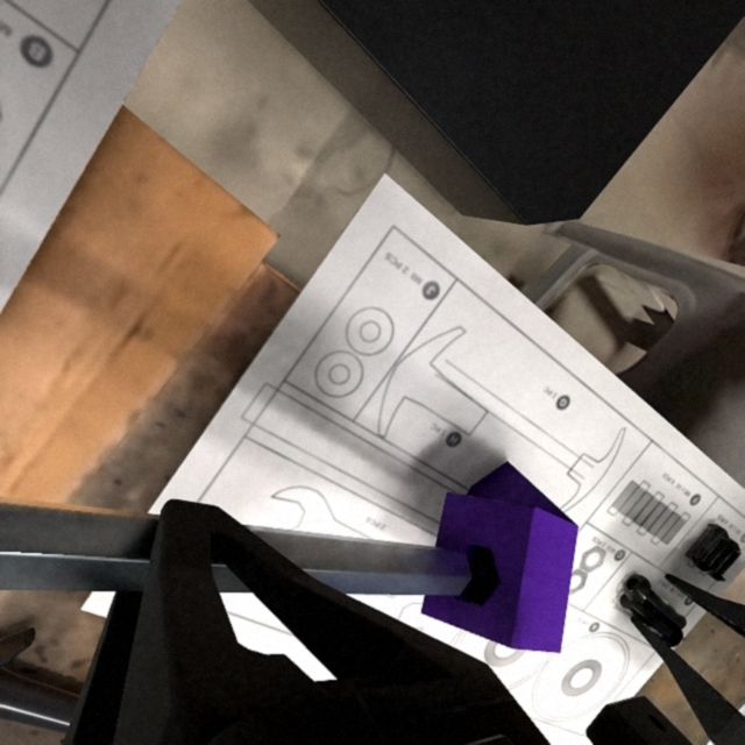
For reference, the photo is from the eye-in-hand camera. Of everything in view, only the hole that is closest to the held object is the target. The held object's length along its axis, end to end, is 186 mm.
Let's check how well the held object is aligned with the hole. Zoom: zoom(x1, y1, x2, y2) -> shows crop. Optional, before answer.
zoom(320, 470, 550, 700)
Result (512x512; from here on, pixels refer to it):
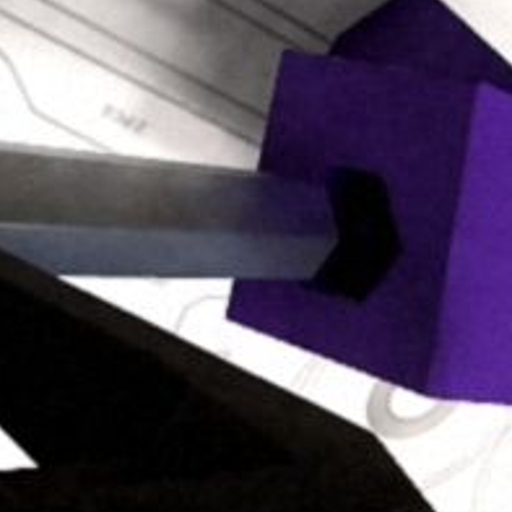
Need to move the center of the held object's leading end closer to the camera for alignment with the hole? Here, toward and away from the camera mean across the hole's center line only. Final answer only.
Yes
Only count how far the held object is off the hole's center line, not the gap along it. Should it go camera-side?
Yes.
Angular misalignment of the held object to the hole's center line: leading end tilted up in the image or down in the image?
Up
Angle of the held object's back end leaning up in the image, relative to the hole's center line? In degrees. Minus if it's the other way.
-5
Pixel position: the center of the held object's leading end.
(296, 225)
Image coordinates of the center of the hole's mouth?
(340, 231)
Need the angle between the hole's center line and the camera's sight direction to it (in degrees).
33
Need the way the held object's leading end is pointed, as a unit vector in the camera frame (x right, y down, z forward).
[0.67, 0.29, 0.68]
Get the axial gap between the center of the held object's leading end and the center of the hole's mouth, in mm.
4
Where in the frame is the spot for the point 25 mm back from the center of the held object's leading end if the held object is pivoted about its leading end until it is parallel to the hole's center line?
(209, 204)
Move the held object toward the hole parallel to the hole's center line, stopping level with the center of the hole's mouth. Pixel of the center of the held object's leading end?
(307, 228)
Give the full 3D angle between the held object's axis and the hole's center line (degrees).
5
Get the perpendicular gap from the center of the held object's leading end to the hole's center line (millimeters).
7
